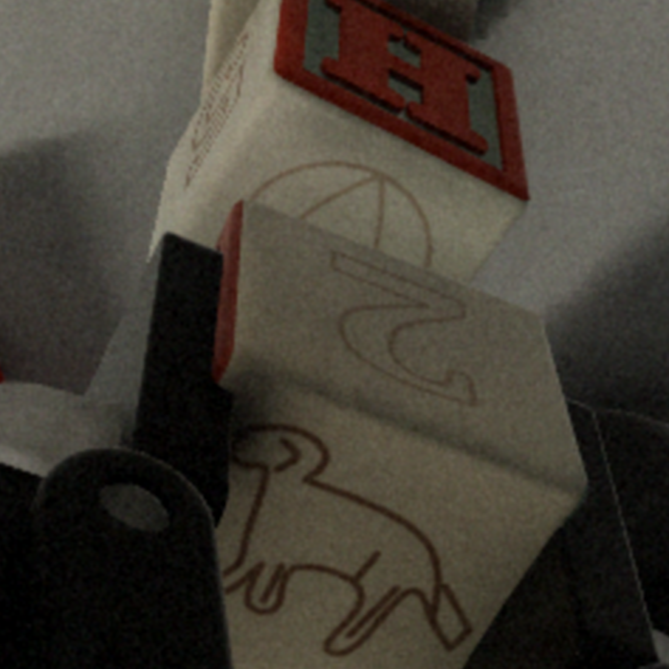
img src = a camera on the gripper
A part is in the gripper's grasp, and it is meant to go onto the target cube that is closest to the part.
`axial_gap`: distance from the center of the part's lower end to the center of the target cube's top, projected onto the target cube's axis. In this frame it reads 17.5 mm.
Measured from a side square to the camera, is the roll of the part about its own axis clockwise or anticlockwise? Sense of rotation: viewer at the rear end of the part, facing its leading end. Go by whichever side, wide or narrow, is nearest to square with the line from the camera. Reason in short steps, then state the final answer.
Across its leading end, its midline runs from [176, 324] to [473, 436]
Square to the camera, that would run from [166, 390] to [491, 371]
So it's rolled about 27° clockwise
=> clockwise
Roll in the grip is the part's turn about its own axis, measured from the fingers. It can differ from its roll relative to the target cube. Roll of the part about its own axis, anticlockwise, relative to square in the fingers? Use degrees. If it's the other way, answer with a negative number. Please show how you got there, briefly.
Across its leading end, its midline runs from [176, 324] to [473, 436]
Square in the fingers, that would run from [178, 321] to [472, 439]
So it's rolled about 1° anticlockwise
=> 1
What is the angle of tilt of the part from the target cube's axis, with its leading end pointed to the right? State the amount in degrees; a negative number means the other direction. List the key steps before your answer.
Leading end at [327, 381]
30 mm back along its center line: [338, 563]
If it were straight, that would be at [319, 601]
The difference has a component of 17.1 px to the right
At about 12.49 px/mm, that's 17.1 / 12.49 = 1.4 mm
Its rear end leans asin(1.4 / 30) = 3° that way, so its leading end points to the left
=> -3
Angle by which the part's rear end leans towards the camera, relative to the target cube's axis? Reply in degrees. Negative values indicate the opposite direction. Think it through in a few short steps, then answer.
If it were straight, the part would be seen about 36° from end-on
It's seen about 29° from end-on
Its rear end leans 36 - 29 = 7° nearer to the camera, so its leading end points further from the camera
=> 7
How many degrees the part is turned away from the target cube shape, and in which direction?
5° counterclockwise
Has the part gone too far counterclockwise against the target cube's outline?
Yes
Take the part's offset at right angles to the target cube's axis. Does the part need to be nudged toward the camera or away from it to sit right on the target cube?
Toward it
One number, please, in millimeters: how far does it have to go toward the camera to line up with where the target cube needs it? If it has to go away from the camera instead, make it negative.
+3.4 mm
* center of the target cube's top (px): [329, 252]
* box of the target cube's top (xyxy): [134, 67, 536, 414]
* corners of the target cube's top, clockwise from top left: [273, 67], [536, 201], [378, 414], [134, 301]
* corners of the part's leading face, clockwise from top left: [237, 189], [545, 310], [407, 552], [121, 448]
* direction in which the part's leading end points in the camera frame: [0.02, -0.48, 0.88]
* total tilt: 8°
